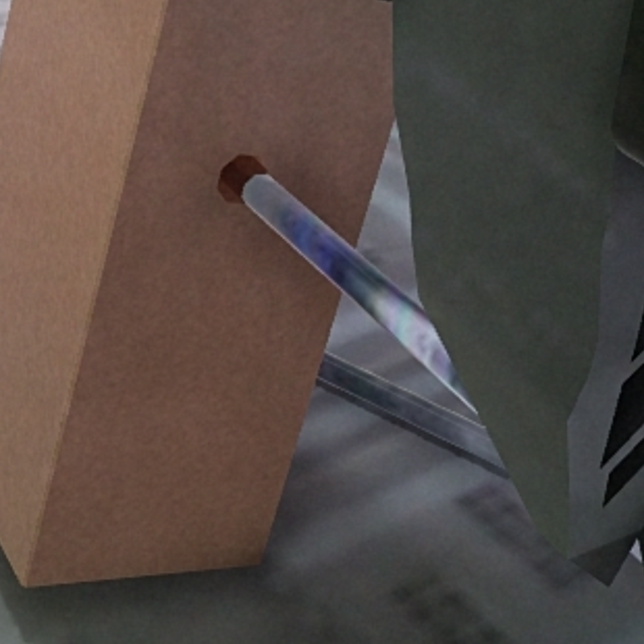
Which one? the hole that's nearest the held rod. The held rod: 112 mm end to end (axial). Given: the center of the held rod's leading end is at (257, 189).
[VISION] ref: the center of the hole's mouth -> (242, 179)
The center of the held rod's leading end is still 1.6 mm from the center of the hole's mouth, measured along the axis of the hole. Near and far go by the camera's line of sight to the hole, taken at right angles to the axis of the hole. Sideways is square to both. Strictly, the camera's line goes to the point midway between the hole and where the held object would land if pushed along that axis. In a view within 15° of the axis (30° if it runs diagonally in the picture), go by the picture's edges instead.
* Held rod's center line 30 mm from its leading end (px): (396, 312)
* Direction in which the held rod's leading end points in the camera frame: [-0.50, -0.44, 0.75]
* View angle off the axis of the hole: 38.3°
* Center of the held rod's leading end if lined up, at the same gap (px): (248, 184)
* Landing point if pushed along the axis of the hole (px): (251, 184)
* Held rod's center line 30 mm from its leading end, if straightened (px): (378, 306)

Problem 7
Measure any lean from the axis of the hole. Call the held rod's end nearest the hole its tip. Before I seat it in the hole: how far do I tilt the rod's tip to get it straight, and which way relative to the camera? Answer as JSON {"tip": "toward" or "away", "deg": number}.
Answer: {"tip": "away", "deg": 5.4}

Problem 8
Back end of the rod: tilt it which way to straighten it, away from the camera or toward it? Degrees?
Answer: Toward the camera, 5.4°

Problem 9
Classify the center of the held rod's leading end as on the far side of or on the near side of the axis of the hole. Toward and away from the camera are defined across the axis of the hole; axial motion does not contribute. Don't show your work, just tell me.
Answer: Far side

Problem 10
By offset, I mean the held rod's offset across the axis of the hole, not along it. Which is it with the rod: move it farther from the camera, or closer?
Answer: Move it closer to the camera, 1.7 mm.
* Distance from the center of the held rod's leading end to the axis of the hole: 1.8 mm
